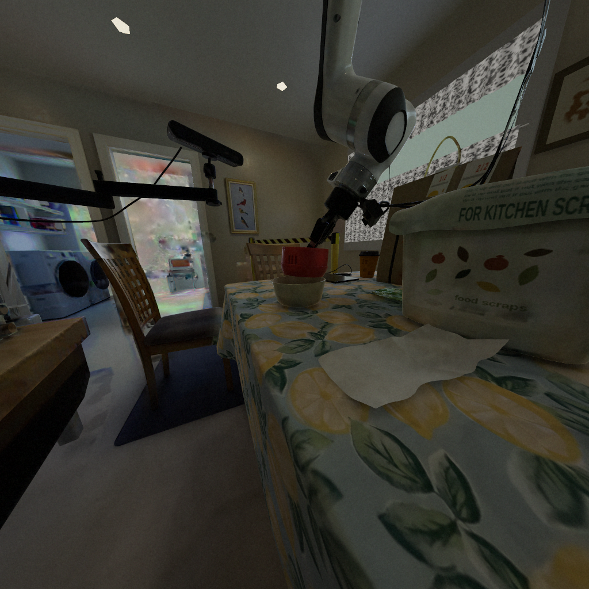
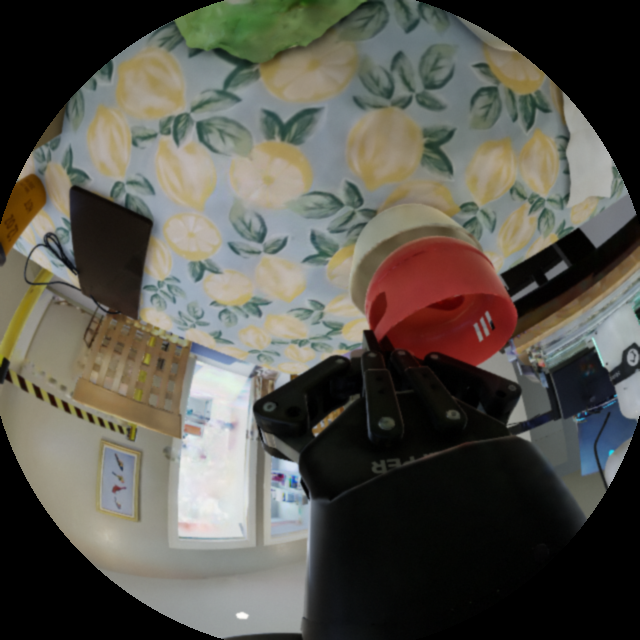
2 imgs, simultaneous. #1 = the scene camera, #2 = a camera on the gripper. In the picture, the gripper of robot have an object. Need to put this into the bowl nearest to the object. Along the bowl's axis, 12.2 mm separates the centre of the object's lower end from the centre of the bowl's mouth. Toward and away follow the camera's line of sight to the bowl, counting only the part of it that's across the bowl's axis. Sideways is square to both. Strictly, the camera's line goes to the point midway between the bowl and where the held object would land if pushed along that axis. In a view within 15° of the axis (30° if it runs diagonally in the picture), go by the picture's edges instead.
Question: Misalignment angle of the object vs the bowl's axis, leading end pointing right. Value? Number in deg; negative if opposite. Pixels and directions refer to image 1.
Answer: -5.2
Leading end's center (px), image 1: (303, 274)
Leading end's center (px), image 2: (426, 284)
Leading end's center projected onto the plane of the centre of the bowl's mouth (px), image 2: (423, 275)
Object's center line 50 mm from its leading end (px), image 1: (304, 255)
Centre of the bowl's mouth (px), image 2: (420, 284)
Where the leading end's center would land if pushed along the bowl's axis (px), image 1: (303, 279)
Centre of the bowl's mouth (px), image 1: (298, 279)
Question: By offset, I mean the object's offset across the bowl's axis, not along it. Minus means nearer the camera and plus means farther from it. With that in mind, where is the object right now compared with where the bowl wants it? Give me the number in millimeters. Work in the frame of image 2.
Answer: -12 mm
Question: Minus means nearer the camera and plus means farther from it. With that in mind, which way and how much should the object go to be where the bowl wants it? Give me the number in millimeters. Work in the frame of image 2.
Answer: +12 mm
